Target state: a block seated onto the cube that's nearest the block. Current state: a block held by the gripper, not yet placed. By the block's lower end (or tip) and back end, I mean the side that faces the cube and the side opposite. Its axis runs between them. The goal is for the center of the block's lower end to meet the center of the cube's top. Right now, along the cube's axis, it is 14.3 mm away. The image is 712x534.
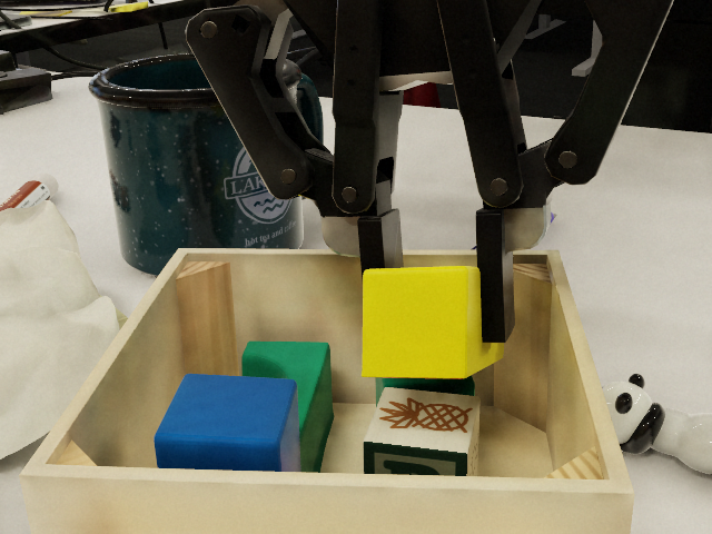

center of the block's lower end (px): [438, 367]
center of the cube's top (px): [423, 417]
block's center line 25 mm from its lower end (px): [436, 281]
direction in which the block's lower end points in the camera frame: [0.02, 1.00, -0.01]
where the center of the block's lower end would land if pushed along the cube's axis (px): [438, 409]
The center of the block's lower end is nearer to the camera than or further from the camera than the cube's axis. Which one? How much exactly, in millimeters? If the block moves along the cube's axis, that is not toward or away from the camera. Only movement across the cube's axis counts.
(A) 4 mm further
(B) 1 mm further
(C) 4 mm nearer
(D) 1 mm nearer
A
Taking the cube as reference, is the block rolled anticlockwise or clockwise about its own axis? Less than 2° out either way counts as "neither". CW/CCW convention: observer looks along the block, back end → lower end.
clockwise
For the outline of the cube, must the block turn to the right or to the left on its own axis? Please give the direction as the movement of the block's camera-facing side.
right
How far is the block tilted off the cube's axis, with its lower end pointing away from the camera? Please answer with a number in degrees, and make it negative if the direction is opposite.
-24
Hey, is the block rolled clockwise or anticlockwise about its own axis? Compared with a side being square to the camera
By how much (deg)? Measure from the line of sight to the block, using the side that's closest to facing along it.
clockwise, 13°
